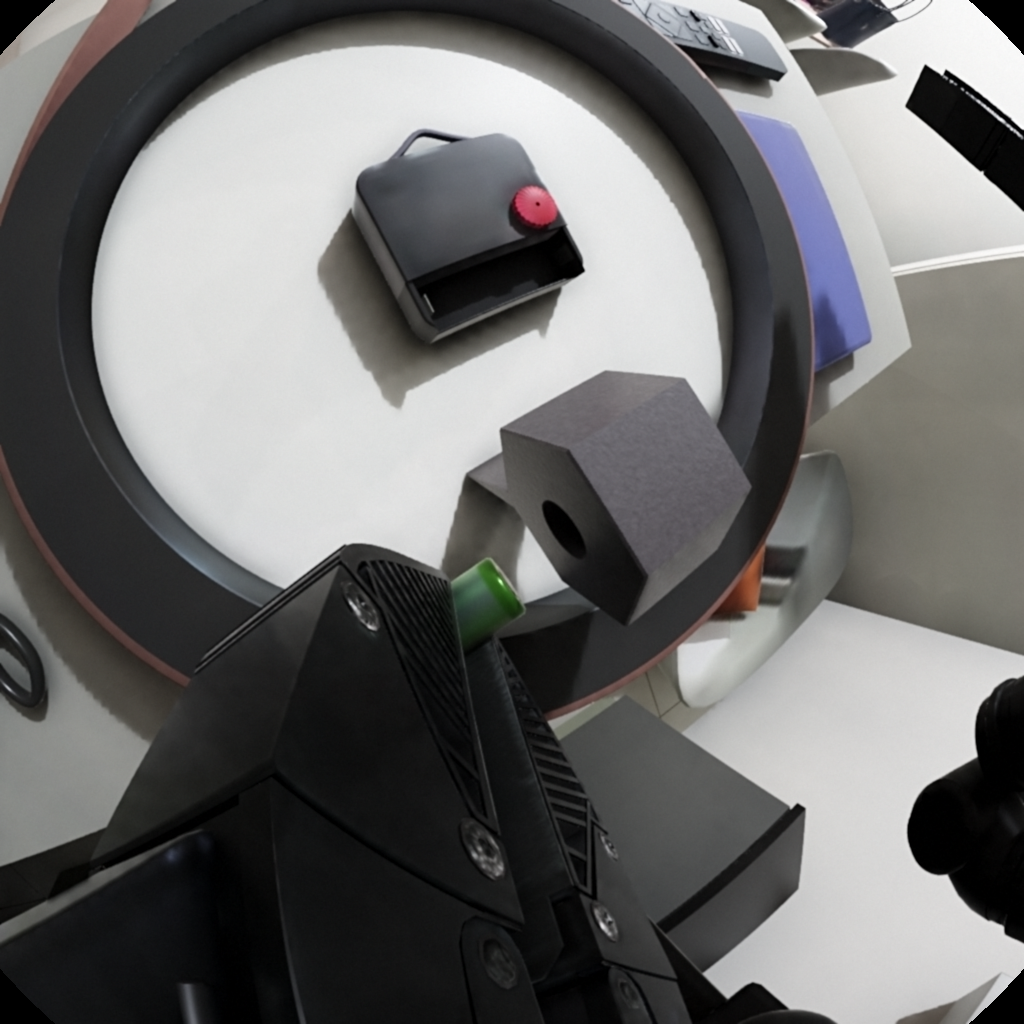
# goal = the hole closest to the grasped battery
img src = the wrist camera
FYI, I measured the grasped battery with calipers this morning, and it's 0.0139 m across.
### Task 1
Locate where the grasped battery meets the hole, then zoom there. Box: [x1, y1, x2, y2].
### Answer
[440, 450, 620, 630]
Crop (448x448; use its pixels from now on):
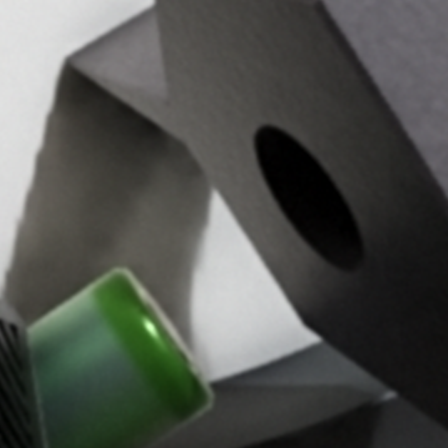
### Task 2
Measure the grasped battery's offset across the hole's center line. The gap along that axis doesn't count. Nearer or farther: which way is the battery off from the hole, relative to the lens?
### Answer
Farther
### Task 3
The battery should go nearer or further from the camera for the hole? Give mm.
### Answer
Nearer, 3.0 mm.
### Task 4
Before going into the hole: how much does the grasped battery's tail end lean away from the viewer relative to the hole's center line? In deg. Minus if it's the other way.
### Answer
+14
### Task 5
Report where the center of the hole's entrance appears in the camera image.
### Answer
(307, 200)
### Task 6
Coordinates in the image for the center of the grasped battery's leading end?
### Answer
(172, 331)
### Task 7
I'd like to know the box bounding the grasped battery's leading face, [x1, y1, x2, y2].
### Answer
[124, 262, 219, 400]
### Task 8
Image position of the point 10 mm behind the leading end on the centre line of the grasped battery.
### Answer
(74, 397)
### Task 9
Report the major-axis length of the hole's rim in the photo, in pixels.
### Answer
174 px
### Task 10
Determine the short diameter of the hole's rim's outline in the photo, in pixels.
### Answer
59 px
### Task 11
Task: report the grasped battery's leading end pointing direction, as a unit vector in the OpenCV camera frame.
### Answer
[0.82, -0.57, 0.03]
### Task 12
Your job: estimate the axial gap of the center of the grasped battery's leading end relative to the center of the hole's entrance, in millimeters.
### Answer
15.3 mm
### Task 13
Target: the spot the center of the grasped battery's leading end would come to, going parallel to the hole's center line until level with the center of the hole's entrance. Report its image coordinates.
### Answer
(315, 231)
